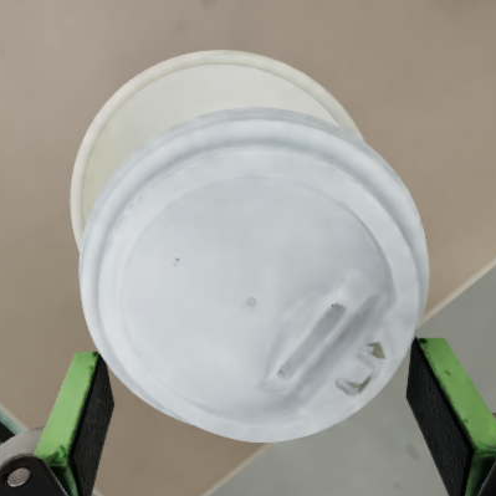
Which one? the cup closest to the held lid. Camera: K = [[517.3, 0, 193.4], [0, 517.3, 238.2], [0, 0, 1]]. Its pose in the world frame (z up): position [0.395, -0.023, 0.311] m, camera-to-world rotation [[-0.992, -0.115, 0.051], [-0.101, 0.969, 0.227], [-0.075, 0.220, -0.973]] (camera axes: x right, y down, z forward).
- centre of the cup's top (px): (221, 212)
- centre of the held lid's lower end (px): (249, 283)
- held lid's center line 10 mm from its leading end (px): (251, 300)
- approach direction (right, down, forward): [0.08, -0.22, 0.97]
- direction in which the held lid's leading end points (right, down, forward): [0.05, -0.36, 0.93]
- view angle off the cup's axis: 10°

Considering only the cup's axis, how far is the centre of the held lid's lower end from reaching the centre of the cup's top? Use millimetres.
Hard to tell when looking along the axis: roughly 1 to 16 mm. A look from the side would help.
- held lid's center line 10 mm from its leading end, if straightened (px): (250, 295)
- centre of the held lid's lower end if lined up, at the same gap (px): (219, 221)
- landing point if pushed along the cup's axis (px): (247, 270)

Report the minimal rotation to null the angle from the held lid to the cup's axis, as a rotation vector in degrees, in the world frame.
[8, 2, 0]

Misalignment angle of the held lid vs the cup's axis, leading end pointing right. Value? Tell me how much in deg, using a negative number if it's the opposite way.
-1

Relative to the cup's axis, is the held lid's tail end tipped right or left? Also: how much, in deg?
1° right

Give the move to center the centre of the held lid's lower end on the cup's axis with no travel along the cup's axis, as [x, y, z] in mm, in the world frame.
[9.7, -16.1, 0.0]

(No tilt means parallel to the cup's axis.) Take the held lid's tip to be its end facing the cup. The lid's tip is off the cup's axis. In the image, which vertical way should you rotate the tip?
Down

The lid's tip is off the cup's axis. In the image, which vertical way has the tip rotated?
Up

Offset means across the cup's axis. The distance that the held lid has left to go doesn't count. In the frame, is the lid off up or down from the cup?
down

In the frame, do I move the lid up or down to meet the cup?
up

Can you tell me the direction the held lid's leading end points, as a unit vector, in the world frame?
[0.04, -0.14, -0.99]
